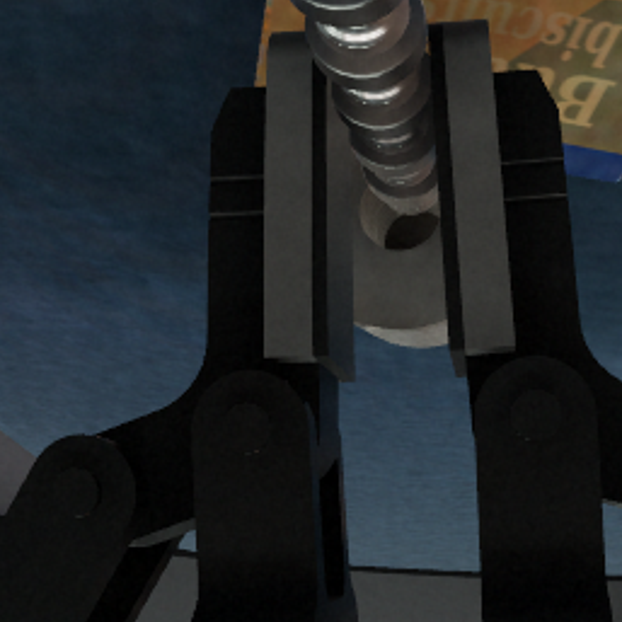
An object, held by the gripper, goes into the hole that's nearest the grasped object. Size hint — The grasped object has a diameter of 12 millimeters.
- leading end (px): [412, 187]
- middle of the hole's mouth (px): [399, 210]
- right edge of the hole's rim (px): [440, 209]
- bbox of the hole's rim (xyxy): [359, 170, 440, 250]
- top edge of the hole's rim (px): [400, 170]
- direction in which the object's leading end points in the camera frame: [0.02, 0.25, 0.97]
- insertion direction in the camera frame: [0.03, 0.20, 0.98]

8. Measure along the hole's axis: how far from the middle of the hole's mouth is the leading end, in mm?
Can't tell exactly when looking along the axis: about 1 to 21 mm. A side view would settle it.
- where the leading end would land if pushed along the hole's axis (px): [419, 204]
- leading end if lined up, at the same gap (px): [390, 193]

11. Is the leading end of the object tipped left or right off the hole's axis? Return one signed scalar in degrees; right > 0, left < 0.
-0.7

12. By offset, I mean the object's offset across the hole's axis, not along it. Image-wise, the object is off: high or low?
High

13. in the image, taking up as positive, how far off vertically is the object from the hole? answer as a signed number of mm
+0.9 mm

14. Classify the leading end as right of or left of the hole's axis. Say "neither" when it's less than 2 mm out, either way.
right

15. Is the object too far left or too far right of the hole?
right

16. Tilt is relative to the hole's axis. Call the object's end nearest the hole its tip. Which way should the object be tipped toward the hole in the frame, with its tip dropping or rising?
rising

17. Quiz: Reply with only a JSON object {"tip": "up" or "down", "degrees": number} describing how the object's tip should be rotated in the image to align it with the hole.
{"tip": "up", "degrees": 3.1}
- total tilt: 3.2°
